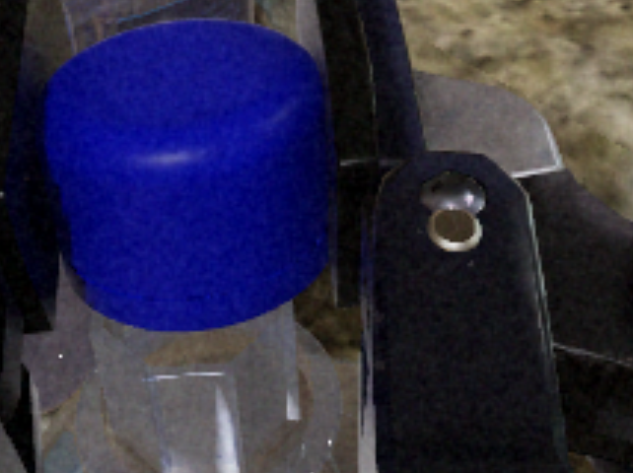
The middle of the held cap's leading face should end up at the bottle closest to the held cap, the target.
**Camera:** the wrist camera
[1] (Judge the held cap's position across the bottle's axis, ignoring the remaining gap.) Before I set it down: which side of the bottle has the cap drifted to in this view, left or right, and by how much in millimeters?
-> Right, 1.7 millimeters

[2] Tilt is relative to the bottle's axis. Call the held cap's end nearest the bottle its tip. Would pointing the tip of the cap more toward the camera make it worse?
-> Yes

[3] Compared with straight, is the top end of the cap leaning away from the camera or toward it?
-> Away
